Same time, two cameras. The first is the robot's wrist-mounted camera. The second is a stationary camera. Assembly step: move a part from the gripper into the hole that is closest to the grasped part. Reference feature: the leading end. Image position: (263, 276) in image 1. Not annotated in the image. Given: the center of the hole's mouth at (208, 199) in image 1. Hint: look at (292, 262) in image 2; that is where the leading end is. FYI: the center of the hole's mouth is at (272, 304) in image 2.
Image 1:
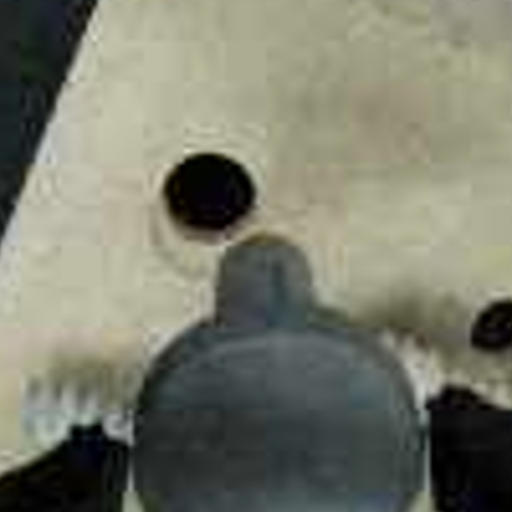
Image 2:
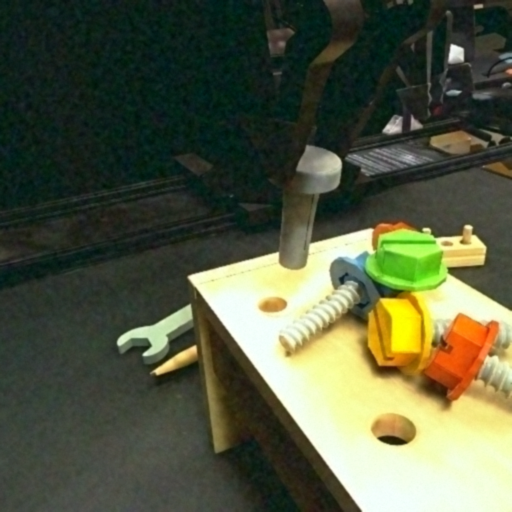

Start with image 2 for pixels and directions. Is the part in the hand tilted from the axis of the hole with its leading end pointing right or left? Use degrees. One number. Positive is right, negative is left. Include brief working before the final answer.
Leading end at (292, 262)
50 mm back along its center line: (304, 168)
If it were straight, that would be at (289, 163)
The difference has a component of 14.3 px right
At about 2.25 px/mm, that's 14.3 / 2.25 = 6.4 mm
Its tail end leans asin(6.4 / 50) = 7° that way, so its leading end points left
Answer: -7
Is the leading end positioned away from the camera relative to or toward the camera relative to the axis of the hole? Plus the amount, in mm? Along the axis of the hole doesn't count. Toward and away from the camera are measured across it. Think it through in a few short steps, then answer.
Leading end at (292, 262), hole at (272, 304)
Gap along the axis ≈ 23.0 mm
Pushed straight in, it lands at (293, 302)
Its miss has a component of 1.6 px away from the camera
Scale that way ≈ 1.04 px/mm
Offset = 1.6 / 1.04 = 1.5 mm
Answer: Away, 1.5 mm
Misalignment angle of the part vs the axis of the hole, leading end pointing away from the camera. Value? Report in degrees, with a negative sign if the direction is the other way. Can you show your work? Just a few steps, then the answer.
If it were straight, the part would be seen about 62° from end-on
It's seen about 57° from end-on
Its tail end leans 62 - 57 = 5° toward the camera, so its leading end points away from the camera
Answer: 5
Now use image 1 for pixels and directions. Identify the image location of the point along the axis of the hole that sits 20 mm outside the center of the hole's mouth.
(206, 223)
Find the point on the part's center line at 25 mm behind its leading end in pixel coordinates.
(270, 352)
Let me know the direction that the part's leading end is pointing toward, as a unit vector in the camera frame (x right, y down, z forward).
[0.02, -0.31, 0.95]
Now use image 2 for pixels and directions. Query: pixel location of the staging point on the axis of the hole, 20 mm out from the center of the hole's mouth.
(270, 269)
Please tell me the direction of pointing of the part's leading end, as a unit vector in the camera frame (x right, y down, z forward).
[-0.07, 0.84, 0.54]
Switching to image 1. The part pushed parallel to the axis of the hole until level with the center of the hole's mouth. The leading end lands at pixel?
(260, 243)
